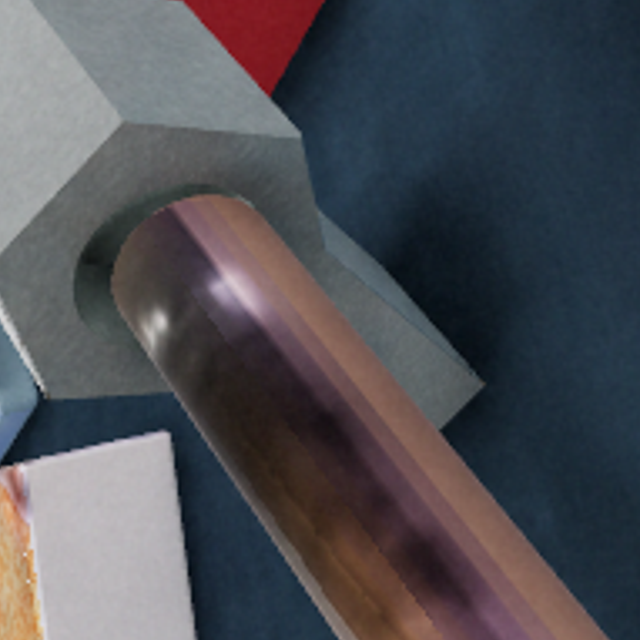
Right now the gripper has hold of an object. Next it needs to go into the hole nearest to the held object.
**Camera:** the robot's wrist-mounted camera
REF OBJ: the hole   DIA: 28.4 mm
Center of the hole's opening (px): (174, 270)
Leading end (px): (191, 263)
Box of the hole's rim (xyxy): [72, 183, 267, 351]
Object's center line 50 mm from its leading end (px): (365, 496)
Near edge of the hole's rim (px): (124, 204)
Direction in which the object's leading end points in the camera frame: [-0.58, -0.65, 0.50]
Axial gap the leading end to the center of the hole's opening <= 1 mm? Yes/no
Yes
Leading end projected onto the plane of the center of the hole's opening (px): (190, 261)
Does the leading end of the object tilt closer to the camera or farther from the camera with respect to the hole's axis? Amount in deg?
Farther, 0.9°
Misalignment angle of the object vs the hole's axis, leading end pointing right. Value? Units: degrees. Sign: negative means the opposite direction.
0.2
